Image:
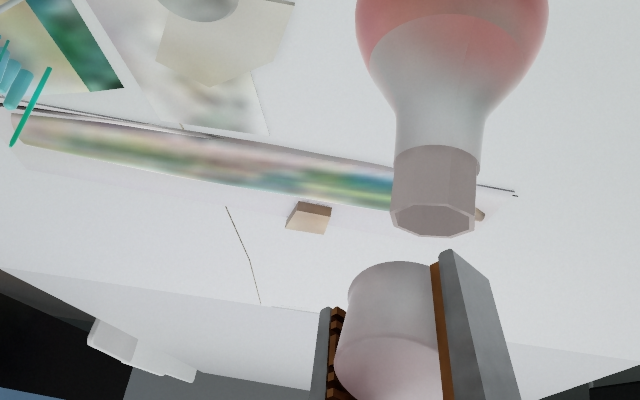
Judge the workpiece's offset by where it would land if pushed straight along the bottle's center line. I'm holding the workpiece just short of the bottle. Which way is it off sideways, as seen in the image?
Left.
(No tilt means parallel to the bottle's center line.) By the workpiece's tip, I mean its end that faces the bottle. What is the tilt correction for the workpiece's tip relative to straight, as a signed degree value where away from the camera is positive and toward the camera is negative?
-28°
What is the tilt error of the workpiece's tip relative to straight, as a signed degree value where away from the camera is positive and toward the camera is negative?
+28°
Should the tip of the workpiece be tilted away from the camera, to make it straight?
No
